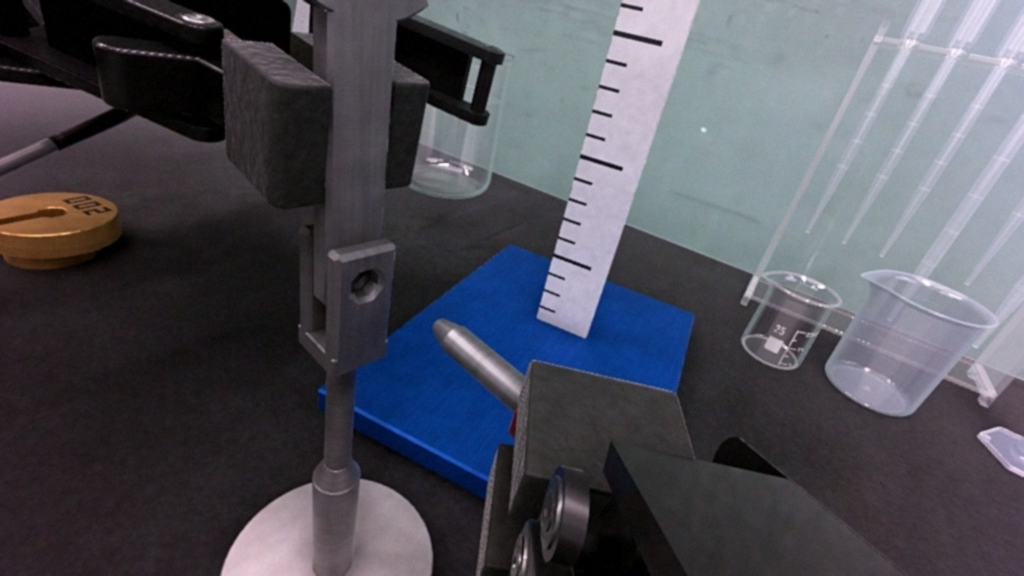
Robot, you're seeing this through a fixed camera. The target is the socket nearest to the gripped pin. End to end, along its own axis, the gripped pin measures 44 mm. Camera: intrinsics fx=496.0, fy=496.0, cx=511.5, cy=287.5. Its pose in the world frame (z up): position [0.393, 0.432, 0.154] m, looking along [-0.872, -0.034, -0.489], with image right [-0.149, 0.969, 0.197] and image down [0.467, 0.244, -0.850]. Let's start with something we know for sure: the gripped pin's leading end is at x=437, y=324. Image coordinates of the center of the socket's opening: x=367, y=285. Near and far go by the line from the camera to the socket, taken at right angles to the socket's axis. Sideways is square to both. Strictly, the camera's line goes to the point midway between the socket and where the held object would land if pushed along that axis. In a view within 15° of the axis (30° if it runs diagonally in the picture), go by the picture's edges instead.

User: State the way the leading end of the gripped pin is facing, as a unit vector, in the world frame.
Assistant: [-0.56, -0.82, 0.04]
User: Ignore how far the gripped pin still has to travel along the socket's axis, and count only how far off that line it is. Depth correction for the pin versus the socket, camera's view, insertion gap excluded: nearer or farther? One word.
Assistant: nearer
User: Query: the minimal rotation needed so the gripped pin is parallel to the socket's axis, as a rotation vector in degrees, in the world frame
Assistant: [1, 0, 0]
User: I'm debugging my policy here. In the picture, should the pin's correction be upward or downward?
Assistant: Downward
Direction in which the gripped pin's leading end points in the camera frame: [-0.71, -0.50, 0.50]
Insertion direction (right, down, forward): [-0.71, -0.49, 0.51]
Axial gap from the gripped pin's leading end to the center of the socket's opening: 15.2 mm
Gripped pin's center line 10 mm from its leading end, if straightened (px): x=478, y=358
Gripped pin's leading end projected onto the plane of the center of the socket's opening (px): x=384, y=279
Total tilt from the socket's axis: 1°
